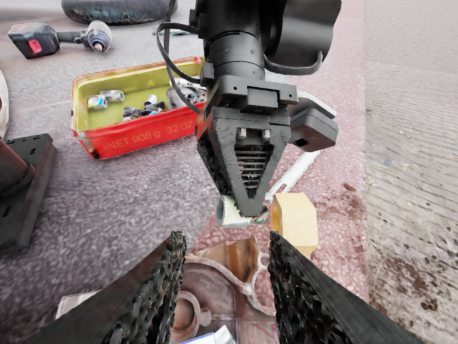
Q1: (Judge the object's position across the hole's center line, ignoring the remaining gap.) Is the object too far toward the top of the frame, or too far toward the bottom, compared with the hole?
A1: Too far toward the top
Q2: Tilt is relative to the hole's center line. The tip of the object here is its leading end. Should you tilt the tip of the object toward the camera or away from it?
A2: toward
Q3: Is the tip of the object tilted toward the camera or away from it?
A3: away
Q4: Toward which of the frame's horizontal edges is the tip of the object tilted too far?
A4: Toward the bottom edge
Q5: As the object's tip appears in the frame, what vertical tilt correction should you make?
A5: Tip tilted up
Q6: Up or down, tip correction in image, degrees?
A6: Up 4.0°
